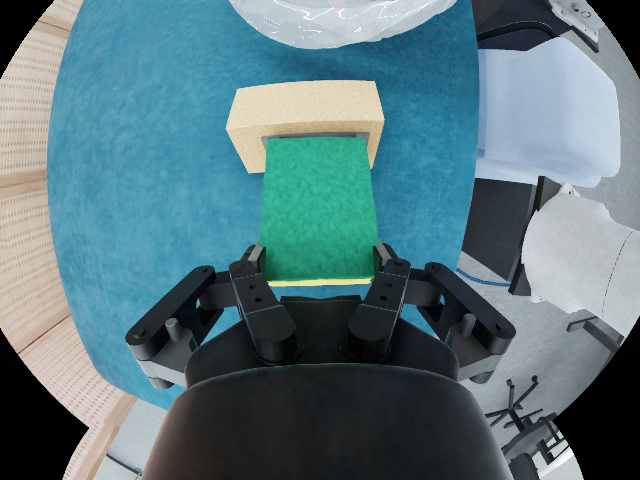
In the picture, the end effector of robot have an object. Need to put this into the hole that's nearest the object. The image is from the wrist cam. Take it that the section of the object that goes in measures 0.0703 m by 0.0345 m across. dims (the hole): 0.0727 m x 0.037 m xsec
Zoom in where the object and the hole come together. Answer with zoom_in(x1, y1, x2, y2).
zoom_in(230, 40, 490, 300)
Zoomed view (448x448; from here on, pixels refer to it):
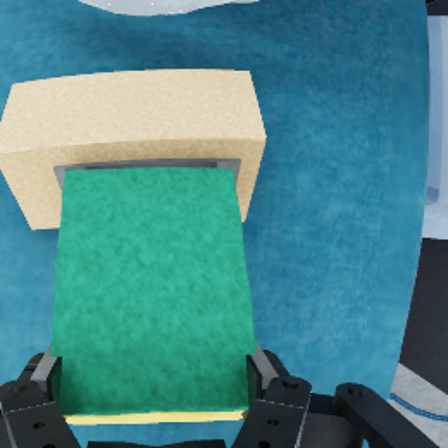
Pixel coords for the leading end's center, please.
(148, 189)
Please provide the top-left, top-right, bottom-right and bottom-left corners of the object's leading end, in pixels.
(65, 167), (231, 166), (220, 211), (76, 213)
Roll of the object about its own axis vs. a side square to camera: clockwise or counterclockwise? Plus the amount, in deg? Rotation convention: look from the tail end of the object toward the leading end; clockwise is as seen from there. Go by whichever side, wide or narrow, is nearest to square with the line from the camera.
clockwise, 1°
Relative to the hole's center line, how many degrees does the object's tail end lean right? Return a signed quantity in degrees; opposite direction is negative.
1
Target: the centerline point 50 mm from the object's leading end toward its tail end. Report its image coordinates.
(150, 291)
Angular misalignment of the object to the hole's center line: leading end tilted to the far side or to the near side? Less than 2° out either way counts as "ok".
ok
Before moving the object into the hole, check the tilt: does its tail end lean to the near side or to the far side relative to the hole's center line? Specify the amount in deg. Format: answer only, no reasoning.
0°
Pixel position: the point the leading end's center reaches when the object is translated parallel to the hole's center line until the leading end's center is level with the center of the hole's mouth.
(148, 178)
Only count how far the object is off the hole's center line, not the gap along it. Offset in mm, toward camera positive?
7 mm
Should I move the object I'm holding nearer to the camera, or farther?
I should move it farther.
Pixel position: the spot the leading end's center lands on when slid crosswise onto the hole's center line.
(148, 199)
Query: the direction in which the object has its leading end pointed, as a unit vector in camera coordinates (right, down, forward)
[-0.02, -0.95, 0.31]
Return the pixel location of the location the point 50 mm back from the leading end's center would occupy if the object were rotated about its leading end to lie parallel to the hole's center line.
(149, 291)
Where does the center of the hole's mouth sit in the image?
(148, 188)
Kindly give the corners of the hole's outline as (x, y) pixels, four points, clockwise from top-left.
(63, 167), (230, 161), (222, 209), (78, 214)
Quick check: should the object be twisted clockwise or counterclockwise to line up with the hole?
counterclockwise
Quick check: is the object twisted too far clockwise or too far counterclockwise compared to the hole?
clockwise
